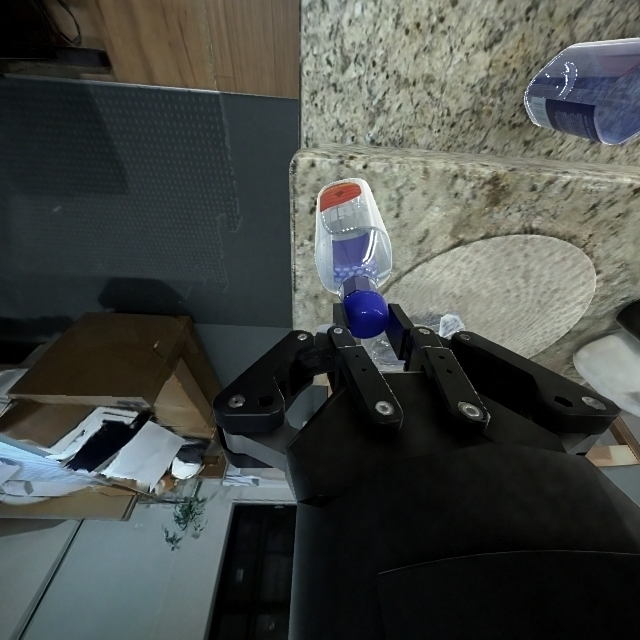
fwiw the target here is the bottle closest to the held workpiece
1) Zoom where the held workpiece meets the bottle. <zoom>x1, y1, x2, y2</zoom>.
<zoom>330, 250, 430, 350</zoom>
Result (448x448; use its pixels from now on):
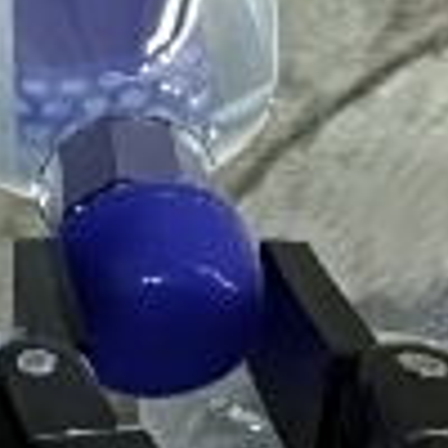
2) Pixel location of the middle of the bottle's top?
(133, 239)
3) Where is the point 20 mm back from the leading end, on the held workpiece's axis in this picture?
(165, 343)
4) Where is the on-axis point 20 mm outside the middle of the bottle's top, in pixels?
(147, 329)
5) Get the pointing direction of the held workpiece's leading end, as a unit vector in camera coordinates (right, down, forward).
[-0.01, -0.72, 0.70]
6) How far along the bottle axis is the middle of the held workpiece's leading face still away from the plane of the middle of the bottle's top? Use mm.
3.1 mm
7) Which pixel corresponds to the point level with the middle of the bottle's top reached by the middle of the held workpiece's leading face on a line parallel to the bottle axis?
(145, 238)
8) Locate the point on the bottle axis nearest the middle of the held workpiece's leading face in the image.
(135, 252)
